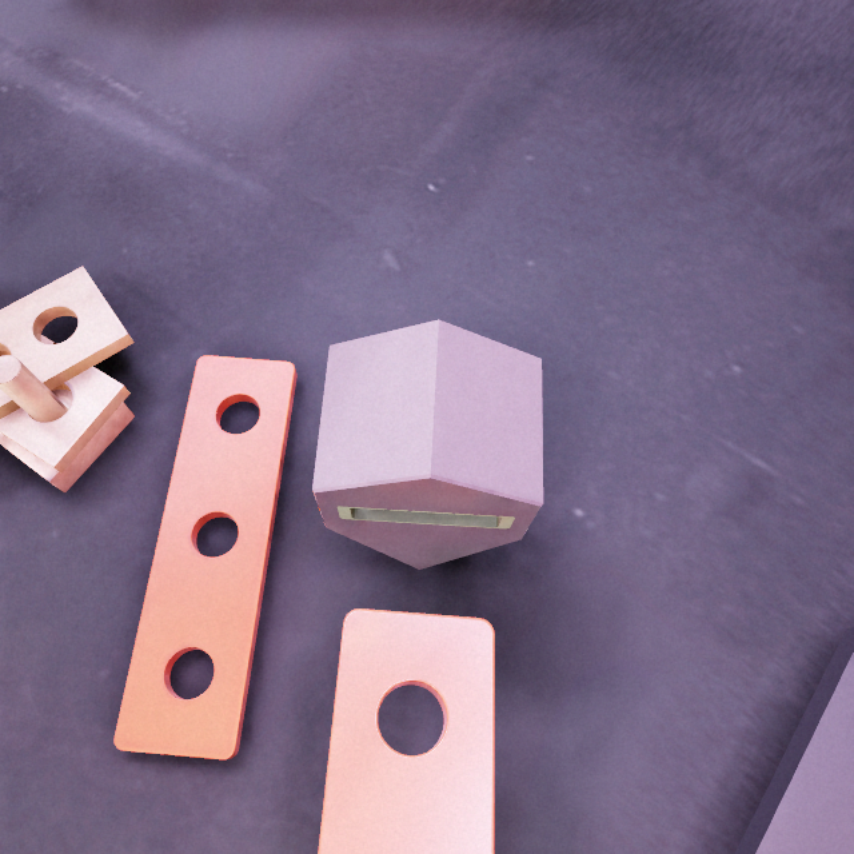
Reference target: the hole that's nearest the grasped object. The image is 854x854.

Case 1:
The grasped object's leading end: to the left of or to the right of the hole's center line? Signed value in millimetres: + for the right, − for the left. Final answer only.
0

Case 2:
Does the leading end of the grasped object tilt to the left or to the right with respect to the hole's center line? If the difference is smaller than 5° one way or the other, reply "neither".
neither

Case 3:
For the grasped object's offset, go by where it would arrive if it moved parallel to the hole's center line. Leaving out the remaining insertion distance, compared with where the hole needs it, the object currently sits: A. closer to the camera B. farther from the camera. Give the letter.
A

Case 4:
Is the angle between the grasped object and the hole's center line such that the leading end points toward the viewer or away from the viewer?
away
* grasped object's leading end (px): (419, 615)
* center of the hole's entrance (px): (425, 518)
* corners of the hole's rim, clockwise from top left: (349, 507), (502, 517), (497, 527), (352, 518)
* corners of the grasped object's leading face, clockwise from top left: (346, 606), (492, 617), (488, 623), (347, 613)
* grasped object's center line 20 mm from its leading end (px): (412, 726)
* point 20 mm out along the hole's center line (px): (420, 614)
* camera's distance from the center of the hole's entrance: 15.5 cm
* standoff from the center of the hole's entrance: 21 mm
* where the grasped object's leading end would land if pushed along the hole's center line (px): (424, 512)
